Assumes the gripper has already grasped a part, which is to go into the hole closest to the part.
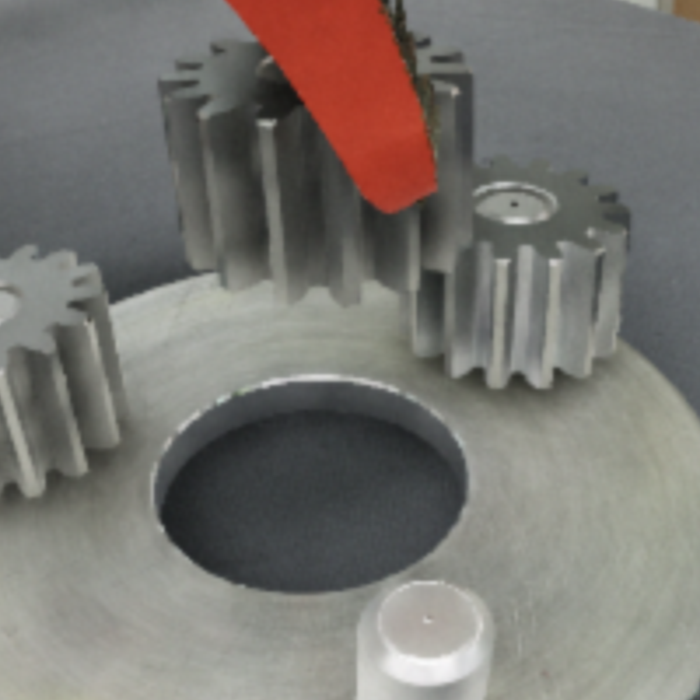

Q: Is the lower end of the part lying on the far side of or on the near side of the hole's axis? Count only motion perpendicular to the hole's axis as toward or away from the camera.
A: far side

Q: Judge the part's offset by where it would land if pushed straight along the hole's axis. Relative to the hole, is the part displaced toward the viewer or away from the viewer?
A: Away from the viewer

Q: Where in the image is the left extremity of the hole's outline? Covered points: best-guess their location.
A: [152, 479]

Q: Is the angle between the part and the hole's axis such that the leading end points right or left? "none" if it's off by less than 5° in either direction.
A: none

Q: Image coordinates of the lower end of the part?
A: [326, 230]

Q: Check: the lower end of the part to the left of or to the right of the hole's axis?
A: right

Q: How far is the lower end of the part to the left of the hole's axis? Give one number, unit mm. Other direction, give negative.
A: -5

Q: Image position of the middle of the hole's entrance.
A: [310, 471]

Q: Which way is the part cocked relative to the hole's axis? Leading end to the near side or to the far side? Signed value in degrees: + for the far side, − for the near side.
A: 0

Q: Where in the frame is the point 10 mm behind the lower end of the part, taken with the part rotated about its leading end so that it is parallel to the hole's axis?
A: [321, 168]

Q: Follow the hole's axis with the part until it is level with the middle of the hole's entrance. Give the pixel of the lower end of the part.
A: [338, 427]

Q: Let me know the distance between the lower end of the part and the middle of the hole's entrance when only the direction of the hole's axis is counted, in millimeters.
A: 37
